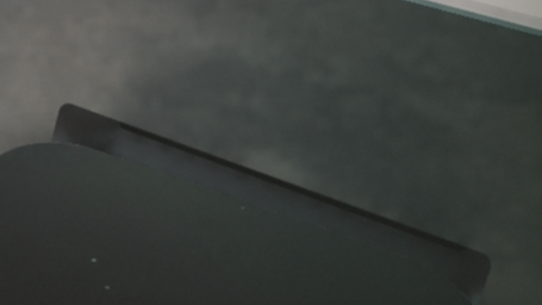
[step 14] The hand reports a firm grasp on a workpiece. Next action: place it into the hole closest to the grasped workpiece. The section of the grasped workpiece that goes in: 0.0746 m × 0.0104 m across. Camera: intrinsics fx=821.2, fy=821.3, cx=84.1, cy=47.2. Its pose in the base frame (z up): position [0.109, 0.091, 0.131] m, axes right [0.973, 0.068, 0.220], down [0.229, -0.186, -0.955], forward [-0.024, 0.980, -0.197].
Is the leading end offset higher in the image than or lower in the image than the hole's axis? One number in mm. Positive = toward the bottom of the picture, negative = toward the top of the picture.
-0.4
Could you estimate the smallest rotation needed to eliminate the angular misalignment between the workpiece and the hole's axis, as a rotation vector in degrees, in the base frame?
[-12, 5, -1]
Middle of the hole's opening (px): (246, 203)
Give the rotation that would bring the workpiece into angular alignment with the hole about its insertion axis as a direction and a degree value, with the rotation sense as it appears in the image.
clockwise 2 deg
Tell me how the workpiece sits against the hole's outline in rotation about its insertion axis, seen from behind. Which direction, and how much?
Counterclockwise, 2 degrees
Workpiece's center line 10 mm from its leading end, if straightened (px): (215, 240)
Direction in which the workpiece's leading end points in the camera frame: [0.43, -0.31, 0.84]
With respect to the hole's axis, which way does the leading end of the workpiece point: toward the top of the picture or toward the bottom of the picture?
Up
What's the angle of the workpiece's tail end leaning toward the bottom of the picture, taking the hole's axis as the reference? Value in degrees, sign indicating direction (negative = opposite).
13
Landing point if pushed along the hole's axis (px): (248, 201)
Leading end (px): (232, 220)
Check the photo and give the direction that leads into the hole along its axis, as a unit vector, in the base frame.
[0.35, 0.94, 0.00]
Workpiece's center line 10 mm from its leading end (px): (213, 254)
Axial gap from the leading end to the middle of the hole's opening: 11.7 mm
